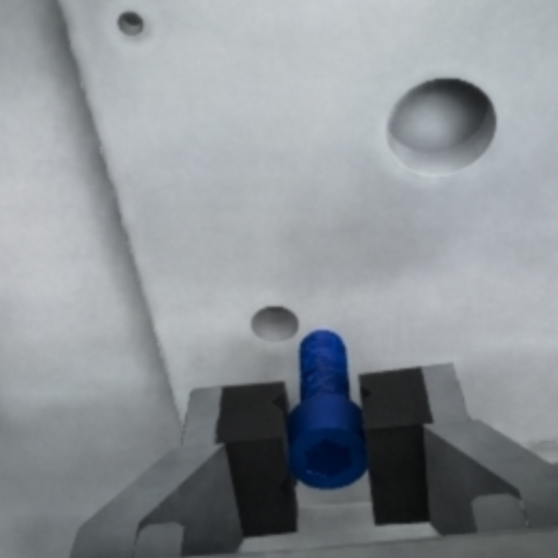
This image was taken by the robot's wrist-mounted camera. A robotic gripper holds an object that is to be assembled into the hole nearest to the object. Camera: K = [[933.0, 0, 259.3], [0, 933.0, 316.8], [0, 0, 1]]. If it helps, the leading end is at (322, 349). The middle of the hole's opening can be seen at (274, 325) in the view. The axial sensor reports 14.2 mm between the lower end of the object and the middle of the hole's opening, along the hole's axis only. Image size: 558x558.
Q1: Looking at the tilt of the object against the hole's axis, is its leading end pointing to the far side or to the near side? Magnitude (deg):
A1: 7° to the far side

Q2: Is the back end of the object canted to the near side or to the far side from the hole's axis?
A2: Near side

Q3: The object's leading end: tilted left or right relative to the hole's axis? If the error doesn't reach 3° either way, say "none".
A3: none

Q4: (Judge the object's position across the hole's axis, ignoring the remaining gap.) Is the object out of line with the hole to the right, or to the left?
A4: right

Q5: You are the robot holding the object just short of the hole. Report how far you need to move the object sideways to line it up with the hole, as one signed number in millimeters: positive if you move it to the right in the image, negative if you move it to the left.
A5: -8.7 mm

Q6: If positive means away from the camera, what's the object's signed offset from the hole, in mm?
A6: -6.8 mm

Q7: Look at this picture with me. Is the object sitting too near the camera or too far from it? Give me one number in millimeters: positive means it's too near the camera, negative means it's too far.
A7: +6.8 mm

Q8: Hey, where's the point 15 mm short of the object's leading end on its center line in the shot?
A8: (325, 403)

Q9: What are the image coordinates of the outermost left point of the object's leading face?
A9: (298, 349)

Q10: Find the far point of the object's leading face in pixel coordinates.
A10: (322, 368)

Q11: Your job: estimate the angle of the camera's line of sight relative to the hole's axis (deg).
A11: 41

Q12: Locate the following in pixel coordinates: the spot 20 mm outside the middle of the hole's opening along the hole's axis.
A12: (272, 400)

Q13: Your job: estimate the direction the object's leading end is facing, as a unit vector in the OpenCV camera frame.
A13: [0.02, -0.55, 0.83]

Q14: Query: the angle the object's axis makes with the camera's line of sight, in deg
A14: 36

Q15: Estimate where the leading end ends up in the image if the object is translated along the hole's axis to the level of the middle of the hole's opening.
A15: (320, 297)
